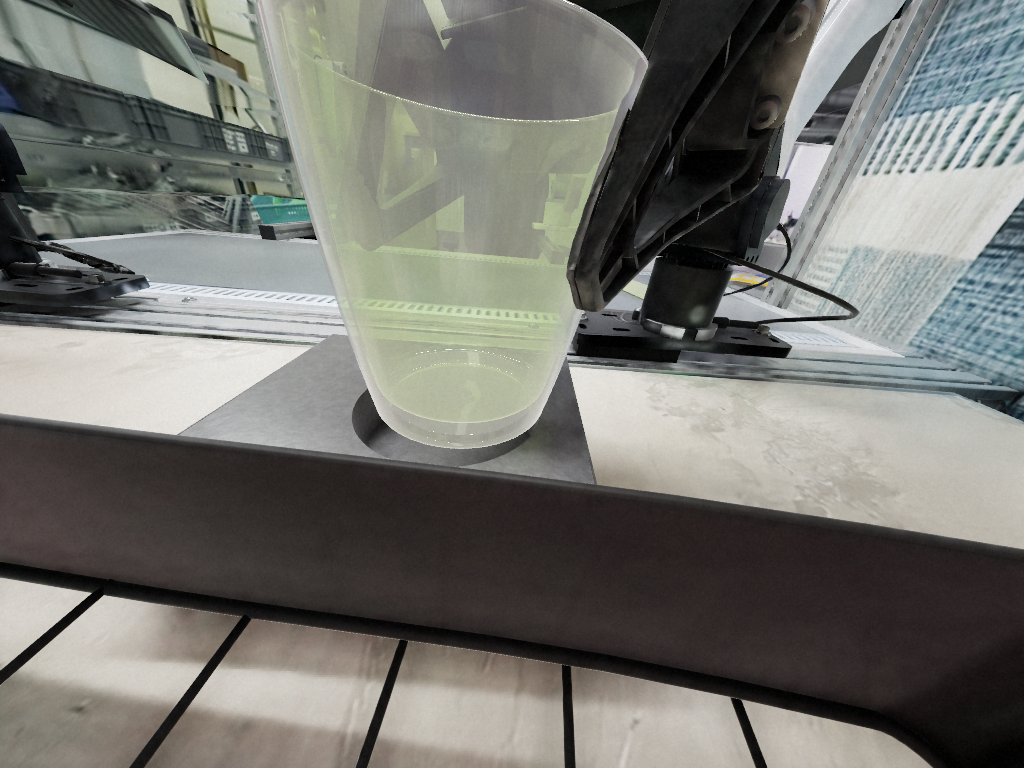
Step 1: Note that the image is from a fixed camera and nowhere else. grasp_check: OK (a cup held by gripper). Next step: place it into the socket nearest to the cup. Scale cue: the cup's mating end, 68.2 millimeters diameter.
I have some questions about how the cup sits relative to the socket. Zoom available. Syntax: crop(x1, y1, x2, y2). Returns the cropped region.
crop(230, 0, 820, 590)
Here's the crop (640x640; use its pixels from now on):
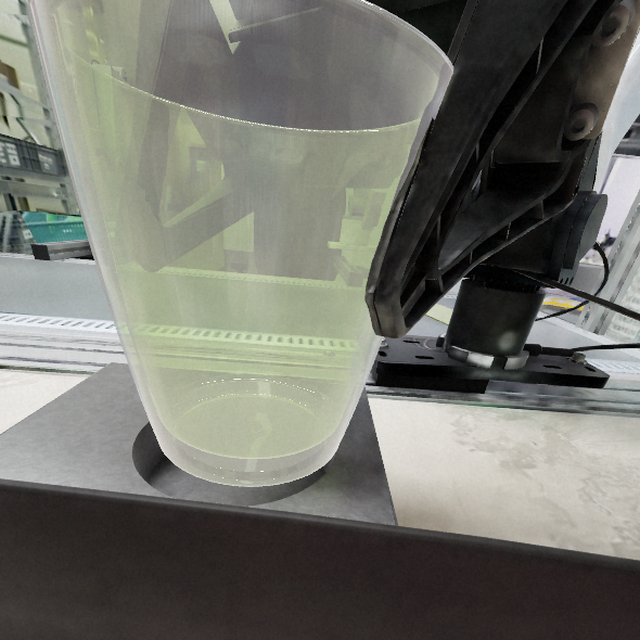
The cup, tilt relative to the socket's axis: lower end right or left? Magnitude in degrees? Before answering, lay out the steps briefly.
Lower end at [252, 431]
50 mm back along its center line: [257, 280]
If it were straight, that would be at [253, 279]
The difference has a component of 4.2 px right
At about 3.62 px/mm, that's 4.2 / 3.62 = 1.2 mm
Its upper end leans asin(1.2 / 50) = 1° that way, so its lower end points left
Answer: 1 degree left
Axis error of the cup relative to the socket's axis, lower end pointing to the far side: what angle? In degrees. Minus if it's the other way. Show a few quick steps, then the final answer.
If it were straight, the cup would be seen about 58° from end-on
It's seen about 58° from end-on
Its upper end leans 58 - 58 = 0°
Answer: 0
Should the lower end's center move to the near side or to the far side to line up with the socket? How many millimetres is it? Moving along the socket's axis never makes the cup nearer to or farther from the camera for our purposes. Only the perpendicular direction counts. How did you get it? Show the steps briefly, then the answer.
Lower end at [252, 431], socket at [239, 436]
Gap along the axis ≈ 3.8 mm
Pushed straight in, it lands at [252, 440]
Its miss has a component of 3.3 px to the near side
Scale that way ≈ 1.54 px/mm
Offset = 3.3 / 1.54 = 2.1 mm
Answer: 2.1 mm to the far side
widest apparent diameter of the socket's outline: 204 px
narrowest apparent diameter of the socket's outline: 112 px
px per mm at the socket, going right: 2.8
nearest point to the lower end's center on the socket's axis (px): [239, 427]
